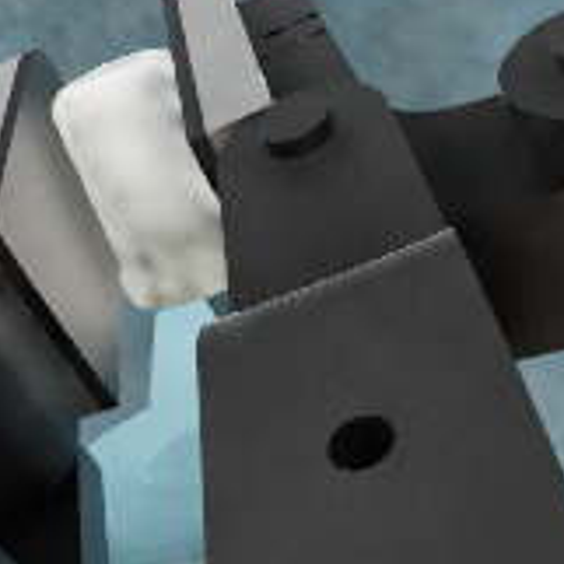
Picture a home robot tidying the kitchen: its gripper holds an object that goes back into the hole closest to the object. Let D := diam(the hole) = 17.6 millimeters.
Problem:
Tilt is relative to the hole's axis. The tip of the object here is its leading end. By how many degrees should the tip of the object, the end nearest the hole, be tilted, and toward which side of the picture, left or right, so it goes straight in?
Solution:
1.8° to the left

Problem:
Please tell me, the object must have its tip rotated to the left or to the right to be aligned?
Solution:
To the left.

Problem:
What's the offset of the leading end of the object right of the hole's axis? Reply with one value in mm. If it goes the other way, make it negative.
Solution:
7.3

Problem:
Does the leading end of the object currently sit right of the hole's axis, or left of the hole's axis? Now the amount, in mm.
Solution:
7.3 mm right

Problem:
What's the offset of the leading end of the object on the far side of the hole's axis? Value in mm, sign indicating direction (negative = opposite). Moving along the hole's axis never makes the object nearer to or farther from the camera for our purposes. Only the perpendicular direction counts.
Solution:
-9.5

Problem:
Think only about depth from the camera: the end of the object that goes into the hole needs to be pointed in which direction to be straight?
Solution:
Toward the camera
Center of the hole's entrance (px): (213, 447)
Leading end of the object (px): (200, 267)
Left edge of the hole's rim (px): (145, 475)
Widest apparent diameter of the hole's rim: 148 px
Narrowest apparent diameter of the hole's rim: 55 px
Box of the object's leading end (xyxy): [130, 226, 272, 310]
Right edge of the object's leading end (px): (269, 232)
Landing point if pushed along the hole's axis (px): (285, 449)
